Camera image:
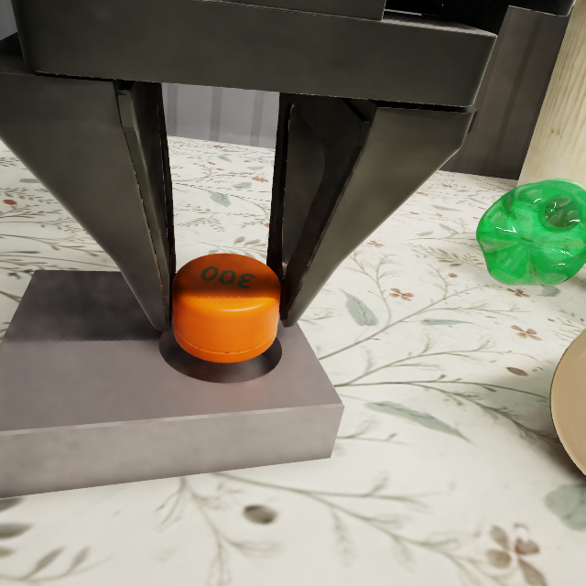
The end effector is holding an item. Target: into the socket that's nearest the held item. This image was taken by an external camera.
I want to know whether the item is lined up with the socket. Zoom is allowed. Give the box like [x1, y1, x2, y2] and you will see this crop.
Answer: [100, 220, 330, 450]
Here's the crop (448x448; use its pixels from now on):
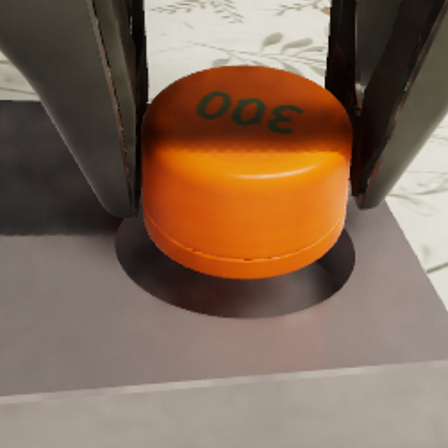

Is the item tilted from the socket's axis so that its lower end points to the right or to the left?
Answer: Right

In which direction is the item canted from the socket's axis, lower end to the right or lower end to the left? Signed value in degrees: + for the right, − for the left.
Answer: 3

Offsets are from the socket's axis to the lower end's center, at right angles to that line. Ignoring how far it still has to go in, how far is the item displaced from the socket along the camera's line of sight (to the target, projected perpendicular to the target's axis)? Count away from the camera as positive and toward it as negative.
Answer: +1.9 mm

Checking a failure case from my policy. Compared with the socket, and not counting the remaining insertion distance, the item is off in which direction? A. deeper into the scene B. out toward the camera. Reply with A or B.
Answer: A

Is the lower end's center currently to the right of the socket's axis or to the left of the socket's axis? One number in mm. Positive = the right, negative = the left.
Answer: 0.6

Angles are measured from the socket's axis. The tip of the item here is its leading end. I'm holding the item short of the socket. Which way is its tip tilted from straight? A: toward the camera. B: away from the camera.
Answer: B

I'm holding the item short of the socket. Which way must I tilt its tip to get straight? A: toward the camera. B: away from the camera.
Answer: A
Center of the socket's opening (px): (238, 242)
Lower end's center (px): (246, 208)
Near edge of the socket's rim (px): (229, 318)
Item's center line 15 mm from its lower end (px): (249, 129)
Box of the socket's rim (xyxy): [114, 182, 355, 318]
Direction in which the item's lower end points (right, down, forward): [-0.12, 0.80, 0.59]
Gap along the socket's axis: 5.0 mm
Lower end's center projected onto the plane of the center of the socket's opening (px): (243, 236)
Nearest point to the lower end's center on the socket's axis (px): (241, 215)
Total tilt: 10°
